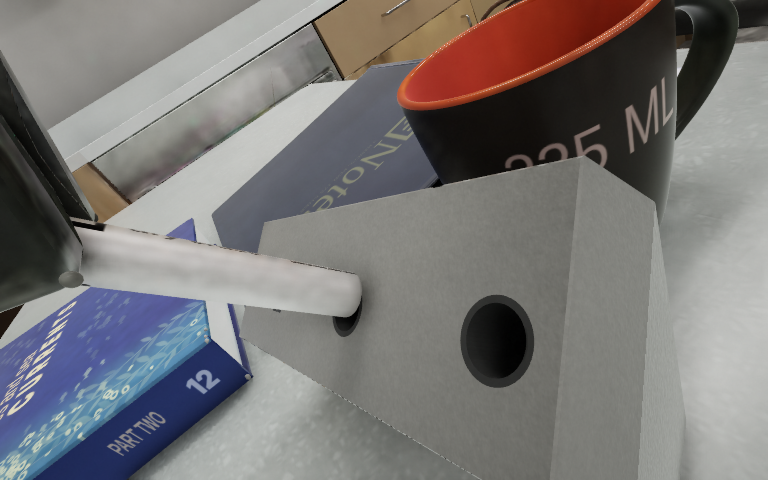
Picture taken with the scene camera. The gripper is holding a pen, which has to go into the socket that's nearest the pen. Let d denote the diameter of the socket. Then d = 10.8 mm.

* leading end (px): (351,295)
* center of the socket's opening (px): (346,308)
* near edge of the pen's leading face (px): (363,296)
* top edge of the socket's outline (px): (350,285)
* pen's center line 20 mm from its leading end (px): (265,281)
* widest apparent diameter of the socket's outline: 47 px
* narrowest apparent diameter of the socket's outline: 23 px
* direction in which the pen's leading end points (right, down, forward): [0.80, 0.21, 0.56]
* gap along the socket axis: 2.0 mm
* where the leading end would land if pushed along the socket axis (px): (358,296)
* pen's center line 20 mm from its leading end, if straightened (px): (265,279)

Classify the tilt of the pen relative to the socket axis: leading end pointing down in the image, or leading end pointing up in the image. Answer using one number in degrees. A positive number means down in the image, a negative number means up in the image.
-1

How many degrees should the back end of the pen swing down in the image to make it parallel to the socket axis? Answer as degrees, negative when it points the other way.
-1

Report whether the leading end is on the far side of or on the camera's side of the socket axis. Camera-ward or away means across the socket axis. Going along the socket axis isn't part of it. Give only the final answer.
camera's side
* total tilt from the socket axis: 1°
